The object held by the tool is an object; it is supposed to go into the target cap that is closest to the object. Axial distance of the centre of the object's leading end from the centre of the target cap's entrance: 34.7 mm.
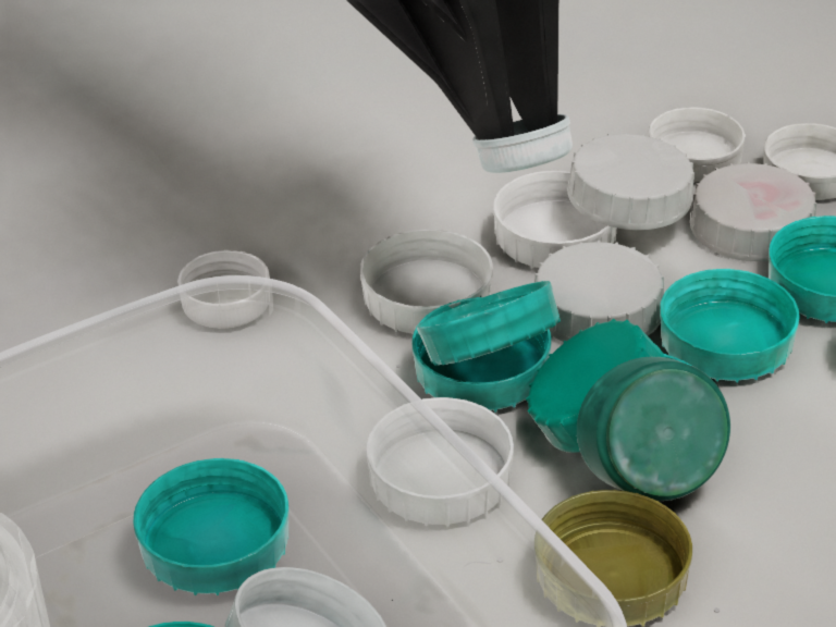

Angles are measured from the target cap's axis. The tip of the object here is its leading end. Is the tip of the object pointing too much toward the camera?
No

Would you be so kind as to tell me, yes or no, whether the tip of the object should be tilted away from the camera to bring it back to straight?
No

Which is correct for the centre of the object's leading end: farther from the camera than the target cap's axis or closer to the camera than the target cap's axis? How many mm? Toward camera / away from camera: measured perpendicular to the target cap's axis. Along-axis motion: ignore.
Unclear from this view: probably between 10 mm closer and 3 mm farther. A closer look or another angle would help.

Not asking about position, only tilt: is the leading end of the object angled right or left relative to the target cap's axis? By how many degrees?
left, 5 deg

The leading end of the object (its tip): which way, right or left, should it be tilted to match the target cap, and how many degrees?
Right, 5°
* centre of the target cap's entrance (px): (483, 304)
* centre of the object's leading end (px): (528, 161)
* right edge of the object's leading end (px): (573, 150)
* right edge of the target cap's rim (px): (548, 281)
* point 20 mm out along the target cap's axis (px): (460, 238)
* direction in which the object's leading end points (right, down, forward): [0.24, 0.94, 0.23]
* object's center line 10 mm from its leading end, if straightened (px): (516, 127)
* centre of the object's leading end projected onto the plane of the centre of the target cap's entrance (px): (567, 277)
